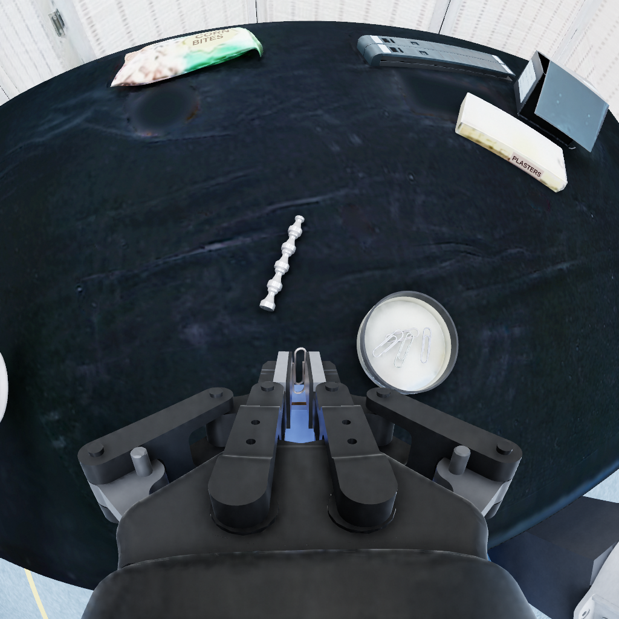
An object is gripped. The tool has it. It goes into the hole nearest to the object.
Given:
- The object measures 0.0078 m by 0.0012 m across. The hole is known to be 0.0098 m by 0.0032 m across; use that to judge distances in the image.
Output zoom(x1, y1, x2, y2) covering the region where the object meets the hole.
zoom(240, 310, 340, 410)
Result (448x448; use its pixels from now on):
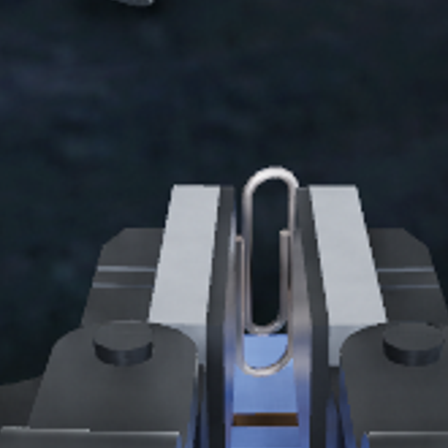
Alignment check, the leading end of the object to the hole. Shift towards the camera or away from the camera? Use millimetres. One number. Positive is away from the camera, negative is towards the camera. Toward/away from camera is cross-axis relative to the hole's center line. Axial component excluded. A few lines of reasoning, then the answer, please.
Leading end at (265, 375), hole at (268, 419)
Gap along the axis ≈ 8.0 mm
Pushed straight in, it lands at (265, 433)
Its miss has a component of 13.4 px towards the camera
Scale that way ≈ 4.07 px/mm
Offset = 13.4 / 4.07 = 3.3 mm
Final answer: 3.3
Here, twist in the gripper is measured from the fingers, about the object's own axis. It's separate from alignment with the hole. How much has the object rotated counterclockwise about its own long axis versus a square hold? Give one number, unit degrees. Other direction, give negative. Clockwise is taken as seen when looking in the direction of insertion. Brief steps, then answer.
Across its leading end, its midline runs from (242, 381) to (288, 370)
Square in the fingers, that would run from (240, 375) to (290, 375)
So it's rolled about 21° counterclockwise
Final answer: 21
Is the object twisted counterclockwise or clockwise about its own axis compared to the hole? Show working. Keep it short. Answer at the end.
Across its leading end, its midline runs from (242, 381) to (288, 370)
Matched to the hole, that would run from (240, 376) to (290, 375)
So it's rolled about 20° counterclockwise
Final answer: counterclockwise
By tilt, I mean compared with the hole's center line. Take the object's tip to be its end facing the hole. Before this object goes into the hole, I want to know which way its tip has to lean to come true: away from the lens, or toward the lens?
Toward the lens
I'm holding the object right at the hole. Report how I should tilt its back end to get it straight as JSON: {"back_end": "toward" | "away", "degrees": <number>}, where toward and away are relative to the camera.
{"back_end": "away", "degrees": 10}
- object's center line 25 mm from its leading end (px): (266, 195)
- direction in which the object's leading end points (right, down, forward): [-0.02, 0.92, 0.38]
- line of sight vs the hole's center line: 60 degrees
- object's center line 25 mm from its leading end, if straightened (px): (266, 179)
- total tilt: 10 degrees
